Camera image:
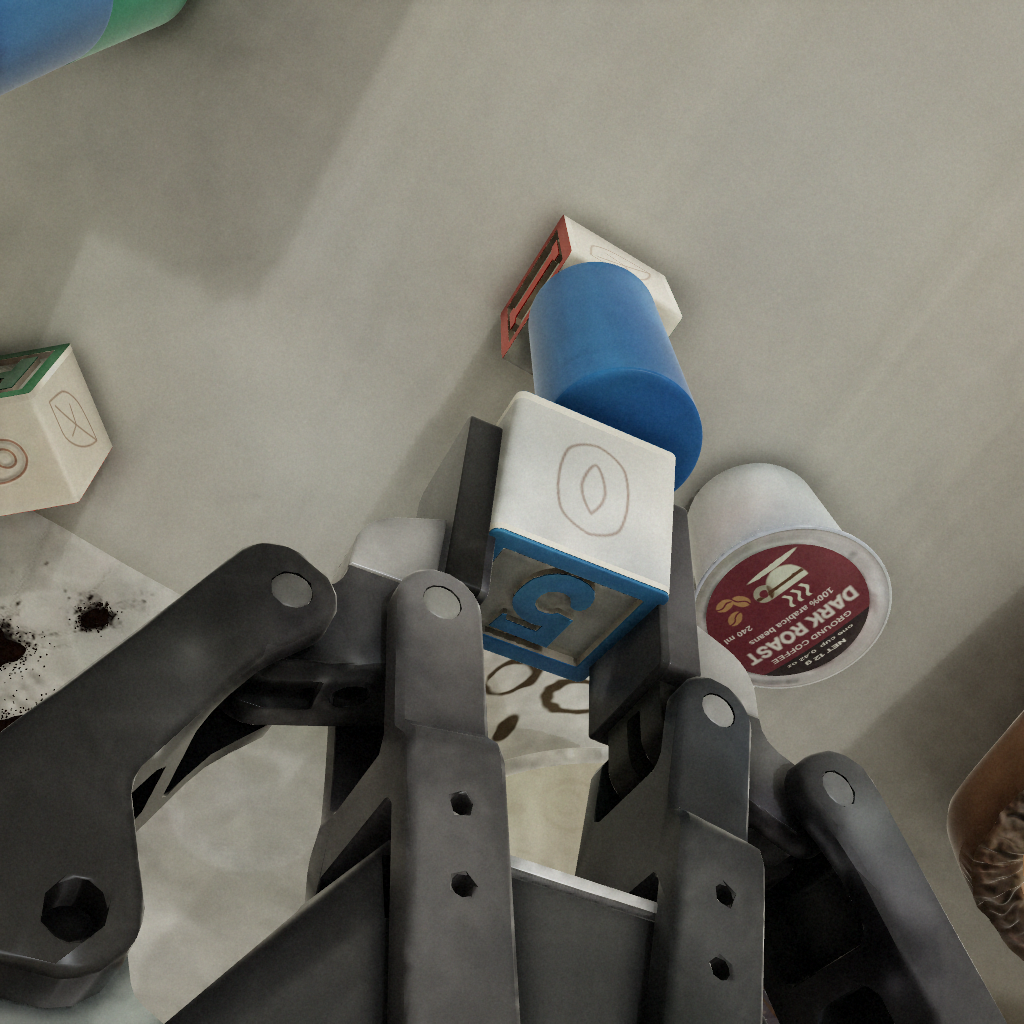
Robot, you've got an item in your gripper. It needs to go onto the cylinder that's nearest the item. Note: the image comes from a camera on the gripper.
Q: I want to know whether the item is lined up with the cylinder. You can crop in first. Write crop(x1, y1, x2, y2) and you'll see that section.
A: crop(320, 210, 830, 720)
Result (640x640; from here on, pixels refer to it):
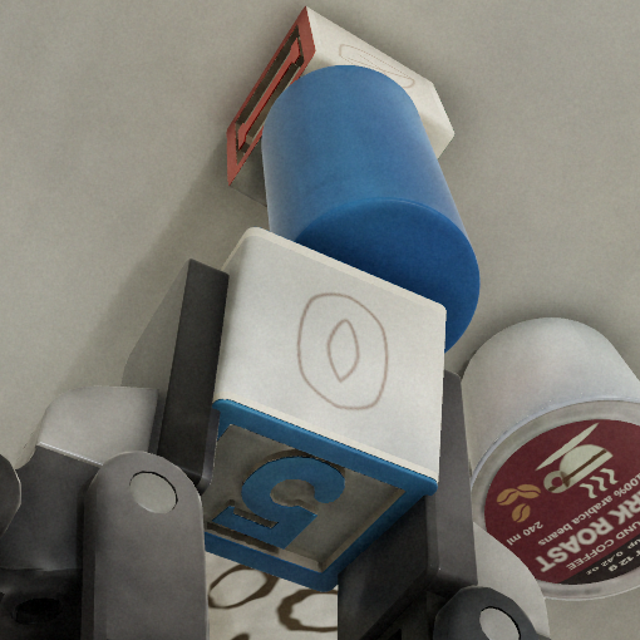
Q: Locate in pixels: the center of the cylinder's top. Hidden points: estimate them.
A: (379, 292)
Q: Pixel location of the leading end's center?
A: (301, 332)
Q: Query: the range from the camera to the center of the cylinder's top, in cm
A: 19.5 cm
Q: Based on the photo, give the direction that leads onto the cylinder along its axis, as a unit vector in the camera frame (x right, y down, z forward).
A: [-0.02, -0.51, 0.86]
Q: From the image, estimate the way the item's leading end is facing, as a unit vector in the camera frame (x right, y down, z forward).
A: [0.13, -0.75, 0.64]
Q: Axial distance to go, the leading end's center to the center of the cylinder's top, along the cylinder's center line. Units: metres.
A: 0.0087 m
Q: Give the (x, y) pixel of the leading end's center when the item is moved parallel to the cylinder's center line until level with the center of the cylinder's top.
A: (297, 302)
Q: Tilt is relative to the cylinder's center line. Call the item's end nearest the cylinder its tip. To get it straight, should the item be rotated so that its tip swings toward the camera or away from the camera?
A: Away from the camera
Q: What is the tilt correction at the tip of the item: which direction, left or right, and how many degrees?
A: Left, 12°
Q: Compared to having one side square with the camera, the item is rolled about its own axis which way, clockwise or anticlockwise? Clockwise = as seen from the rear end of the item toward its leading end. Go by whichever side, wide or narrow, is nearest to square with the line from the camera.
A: Clockwise
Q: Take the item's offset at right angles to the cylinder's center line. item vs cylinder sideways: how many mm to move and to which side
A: 11.6 mm, right
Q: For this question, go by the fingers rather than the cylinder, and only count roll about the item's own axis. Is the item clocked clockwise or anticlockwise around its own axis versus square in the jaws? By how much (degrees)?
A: Anticlockwise, 1°
